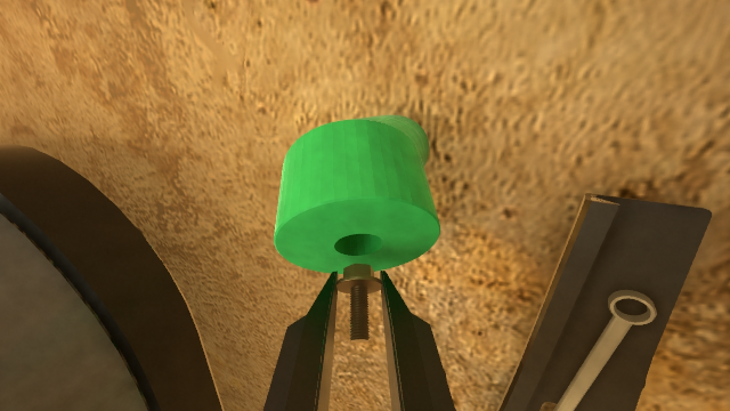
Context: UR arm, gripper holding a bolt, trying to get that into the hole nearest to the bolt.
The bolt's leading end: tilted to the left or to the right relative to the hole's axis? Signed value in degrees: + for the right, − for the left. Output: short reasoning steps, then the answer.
Leading end at (359, 268)
20 mm back along its center line: (359, 318)
If it were straight, that would be at (362, 318)
The difference has a component of 3.2 px to the left
At about 2.63 px/mm, that's 3.2 / 2.63 = 1.2 mm
Its tail end leans asin(1.2 / 20) = 3° that way, so its leading end points to the right
Answer: +3
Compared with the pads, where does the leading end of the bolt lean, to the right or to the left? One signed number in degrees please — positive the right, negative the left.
0
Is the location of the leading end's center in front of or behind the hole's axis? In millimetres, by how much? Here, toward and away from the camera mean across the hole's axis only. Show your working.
Leading end at (359, 268), hole at (358, 245)
Gap along the axis ≈ 7.8 mm
Pushed straight in, it lands at (357, 251)
Its miss has a component of 6.0 px away from the viewer
Scale that way ≈ 0.99 px/mm
Offset = 6.0 / 0.99 = 6.1 mm
Answer: 6.1 mm behind
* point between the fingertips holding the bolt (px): (359, 274)
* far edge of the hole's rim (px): (359, 255)
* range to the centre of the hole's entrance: 11.2 cm
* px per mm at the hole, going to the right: 2.4
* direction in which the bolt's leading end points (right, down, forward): [-0.02, -0.81, 0.58]
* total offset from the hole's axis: 6.1 mm
